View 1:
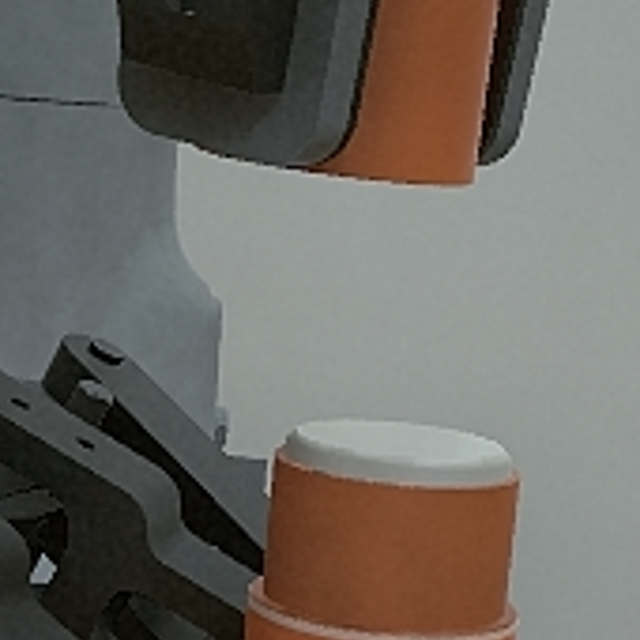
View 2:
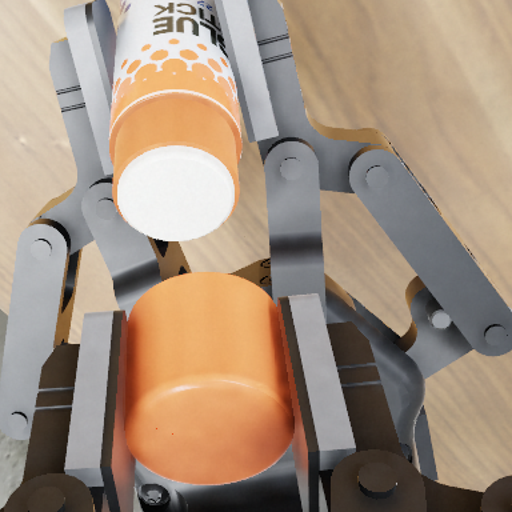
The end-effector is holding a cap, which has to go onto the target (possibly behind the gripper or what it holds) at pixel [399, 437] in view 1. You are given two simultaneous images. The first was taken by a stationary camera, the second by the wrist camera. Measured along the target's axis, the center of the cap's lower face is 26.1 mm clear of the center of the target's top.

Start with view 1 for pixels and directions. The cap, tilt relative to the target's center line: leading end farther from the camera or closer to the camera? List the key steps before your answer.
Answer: If it were straight, the cap would be seen about 88° from end-on
It's seen about 86° from end-on
Its back end leans 88 - 86 = 2° closer to the camera, so its leading end points farther from the camera
So: Farther

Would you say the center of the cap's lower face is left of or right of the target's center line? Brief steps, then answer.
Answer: Leading end at (334, 165), target at (399, 437)
Gap along the axis ≈ 26.1 mm
Pushed straight on, it lands at (312, 428)
Its miss has a component of 87.5 px left
Scale that way ≈ 10.0 px/mm
Offset = 87.5 / 10.0 = 8.8 mm
So: Left

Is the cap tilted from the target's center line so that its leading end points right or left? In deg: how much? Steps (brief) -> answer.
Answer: Leading end at (334, 165)
10 mm back along its center line: (347, 61)
If it were straight, that would be at (343, 60)
The difference has a component of 4.4 px right
At about 10.38 px/mm, that's 4.4 / 10.38 = 0.4 mm
Its back end leans asin(0.4 / 10) = 2° that way, so its leading end points left
So: Left, 2°

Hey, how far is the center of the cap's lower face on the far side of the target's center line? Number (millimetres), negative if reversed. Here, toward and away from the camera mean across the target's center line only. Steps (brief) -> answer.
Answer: View 1: leading end at (334, 165), target at (399, 437)
View 2: leading end at (203, 328), target at (176, 201)
Let g be the gap along the axis, d the offset away from view 1's camera, and s the offset to the right in view 1
s ≈ -8.7 mm
In view 1 it looks 25.8 mm out along the axis: 0.99 g + 0.17 d = 25.8
In view 2 it looks 4.2 mm across the axis (right is positive): -0.83 d - 0.56 s = 4.2
Solving: g = 25.9 mm, d = 0.8 mm
So: 0.8
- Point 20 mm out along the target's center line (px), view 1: (417, 236)
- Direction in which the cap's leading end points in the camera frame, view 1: [-0.13, 0.96, 0.24]
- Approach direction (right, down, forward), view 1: [-0.09, 0.97, 0.21]
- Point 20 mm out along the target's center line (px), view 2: (178, 274)
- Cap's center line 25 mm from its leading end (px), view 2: (210, 440)
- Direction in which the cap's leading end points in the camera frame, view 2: [-0.02, -0.66, 0.75]
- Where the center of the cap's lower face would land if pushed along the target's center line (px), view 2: (198, 230)
